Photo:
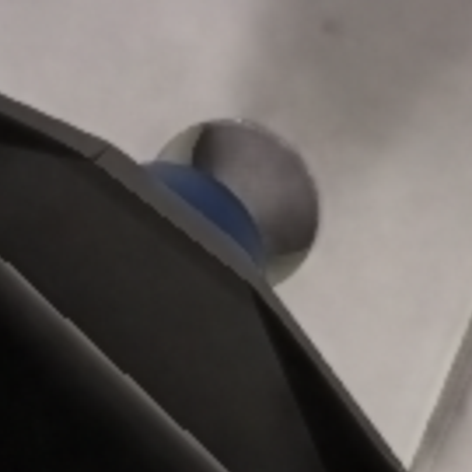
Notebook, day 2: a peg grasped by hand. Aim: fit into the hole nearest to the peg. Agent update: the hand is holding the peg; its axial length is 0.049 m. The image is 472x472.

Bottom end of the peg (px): (161, 265)
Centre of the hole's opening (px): (228, 208)
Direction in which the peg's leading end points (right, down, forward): [0.35, -0.19, 0.92]
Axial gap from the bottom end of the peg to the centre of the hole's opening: 24.9 mm
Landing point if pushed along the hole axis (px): (254, 190)

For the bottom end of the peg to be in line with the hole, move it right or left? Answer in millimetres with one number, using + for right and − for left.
-2.5

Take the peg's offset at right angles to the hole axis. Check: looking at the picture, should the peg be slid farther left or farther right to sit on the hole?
Farther left

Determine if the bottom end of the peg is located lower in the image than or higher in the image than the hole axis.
Higher

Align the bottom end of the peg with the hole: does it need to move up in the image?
No

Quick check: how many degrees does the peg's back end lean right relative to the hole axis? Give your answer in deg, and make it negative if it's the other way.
6
